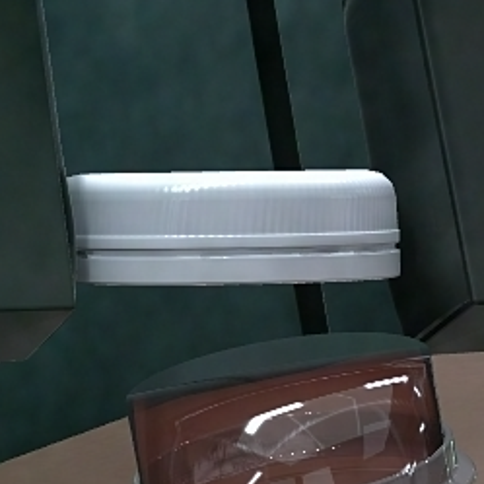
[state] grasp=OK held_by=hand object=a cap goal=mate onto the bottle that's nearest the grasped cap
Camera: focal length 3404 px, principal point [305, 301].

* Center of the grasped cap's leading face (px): [225, 278]
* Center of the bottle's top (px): [277, 375]
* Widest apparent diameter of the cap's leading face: 349 px
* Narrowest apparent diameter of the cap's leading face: 12 px
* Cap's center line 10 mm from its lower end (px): [223, 191]
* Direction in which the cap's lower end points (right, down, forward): [0.02, 1.00, 0.04]
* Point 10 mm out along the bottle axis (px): [264, 290]
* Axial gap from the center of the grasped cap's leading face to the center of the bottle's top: 11 mm
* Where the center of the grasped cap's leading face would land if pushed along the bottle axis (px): [240, 370]
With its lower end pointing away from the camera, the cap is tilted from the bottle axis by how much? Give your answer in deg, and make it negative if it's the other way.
-11
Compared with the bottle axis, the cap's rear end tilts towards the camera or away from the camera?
Away
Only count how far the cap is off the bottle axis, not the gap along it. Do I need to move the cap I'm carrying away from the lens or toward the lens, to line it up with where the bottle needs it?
I need to move it toward the lens.
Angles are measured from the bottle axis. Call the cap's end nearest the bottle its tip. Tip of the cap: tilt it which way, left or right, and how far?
8° to the right
